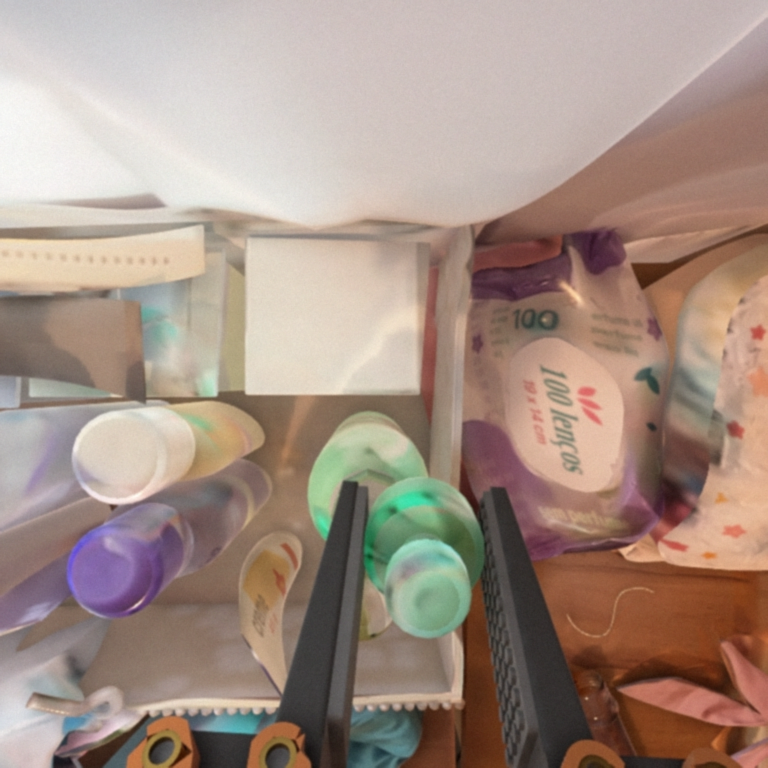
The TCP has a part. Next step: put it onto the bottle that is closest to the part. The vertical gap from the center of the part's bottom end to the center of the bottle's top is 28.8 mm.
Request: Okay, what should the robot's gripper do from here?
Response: Swing the part's rear end 4 degrees right and 4 degrees up in the image, pivoting on its leading end. Shift the part 15.6 mm left and 2.4 mm down in the image. Then push it straight on.
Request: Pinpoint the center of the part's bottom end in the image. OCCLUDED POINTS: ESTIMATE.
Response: (421, 530)
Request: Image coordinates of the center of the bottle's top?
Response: (369, 514)
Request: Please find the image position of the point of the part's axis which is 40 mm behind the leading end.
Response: (428, 596)
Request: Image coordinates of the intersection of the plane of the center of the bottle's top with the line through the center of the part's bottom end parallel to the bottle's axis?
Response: (412, 507)
